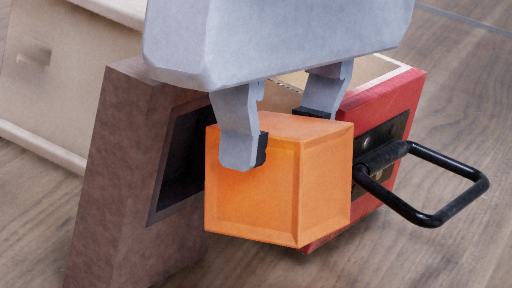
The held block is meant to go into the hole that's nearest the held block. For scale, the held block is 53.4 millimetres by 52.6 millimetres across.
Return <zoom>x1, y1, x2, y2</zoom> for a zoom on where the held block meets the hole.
<zoom>90, 48, 330, 288</zoom>
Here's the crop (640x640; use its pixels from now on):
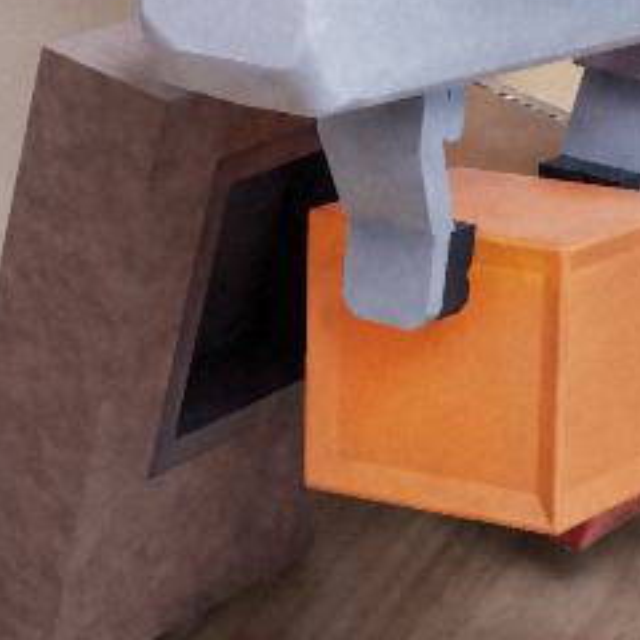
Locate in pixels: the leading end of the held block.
x=381, y=322
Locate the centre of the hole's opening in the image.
x=281, y=280
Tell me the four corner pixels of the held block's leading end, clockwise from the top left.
x=305, y=208, x=456, y=165, x=450, y=427, x=301, y=487
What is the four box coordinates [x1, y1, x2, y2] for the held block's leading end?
[301, 165, 456, 487]
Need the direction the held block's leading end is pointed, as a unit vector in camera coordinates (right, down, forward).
[-0.86, -0.13, 0.50]
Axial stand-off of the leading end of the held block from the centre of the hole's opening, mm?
23 mm
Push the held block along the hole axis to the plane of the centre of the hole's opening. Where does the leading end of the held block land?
x=281, y=276
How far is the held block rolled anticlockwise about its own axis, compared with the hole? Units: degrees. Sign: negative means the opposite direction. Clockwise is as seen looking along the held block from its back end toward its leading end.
-3
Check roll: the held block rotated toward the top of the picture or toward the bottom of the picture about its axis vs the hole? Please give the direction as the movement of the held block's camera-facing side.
up
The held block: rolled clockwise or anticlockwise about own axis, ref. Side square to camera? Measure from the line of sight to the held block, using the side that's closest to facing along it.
anticlockwise
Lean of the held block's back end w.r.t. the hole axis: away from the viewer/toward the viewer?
toward
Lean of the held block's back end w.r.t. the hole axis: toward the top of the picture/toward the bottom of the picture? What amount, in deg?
up, 14 degrees
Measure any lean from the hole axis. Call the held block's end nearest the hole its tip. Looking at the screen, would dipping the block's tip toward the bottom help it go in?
No
